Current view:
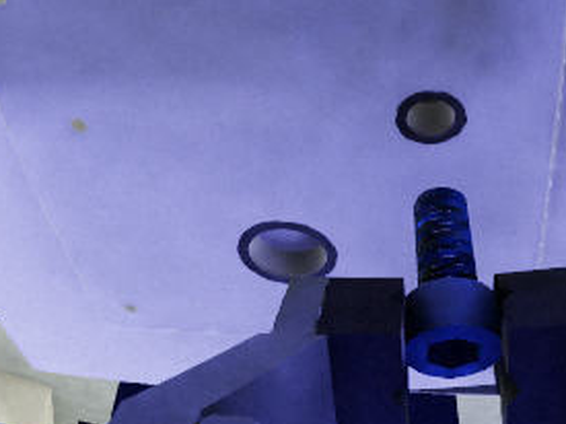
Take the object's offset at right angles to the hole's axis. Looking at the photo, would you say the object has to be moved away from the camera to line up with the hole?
Yes
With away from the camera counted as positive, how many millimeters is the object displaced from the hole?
-2 mm
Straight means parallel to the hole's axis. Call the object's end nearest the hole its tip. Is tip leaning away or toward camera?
away
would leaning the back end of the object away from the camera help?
yes
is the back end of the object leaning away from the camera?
no
